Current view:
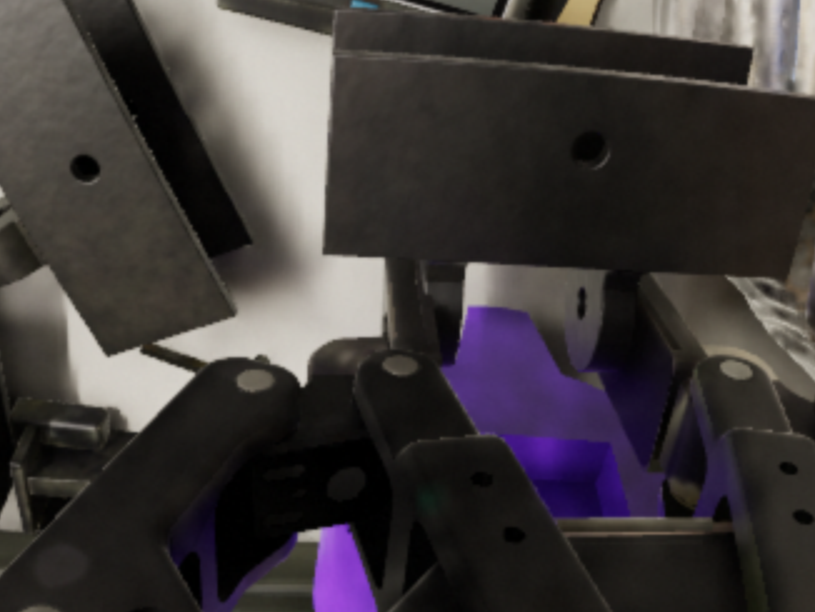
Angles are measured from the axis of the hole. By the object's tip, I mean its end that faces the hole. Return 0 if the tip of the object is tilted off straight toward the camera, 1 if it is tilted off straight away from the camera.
0
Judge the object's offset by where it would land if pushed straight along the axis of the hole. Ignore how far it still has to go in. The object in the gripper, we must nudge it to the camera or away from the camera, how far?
To the camera, 7.5 mm.
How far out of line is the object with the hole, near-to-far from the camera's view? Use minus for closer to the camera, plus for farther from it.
+7.5 mm
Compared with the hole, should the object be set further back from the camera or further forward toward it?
Further forward
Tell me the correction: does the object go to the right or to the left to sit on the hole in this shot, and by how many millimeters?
To the right, 9.8 millimeters
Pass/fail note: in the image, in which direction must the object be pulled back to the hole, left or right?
Right
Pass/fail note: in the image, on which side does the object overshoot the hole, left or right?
Left
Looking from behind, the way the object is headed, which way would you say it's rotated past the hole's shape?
Counterclockwise.
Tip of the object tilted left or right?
Right
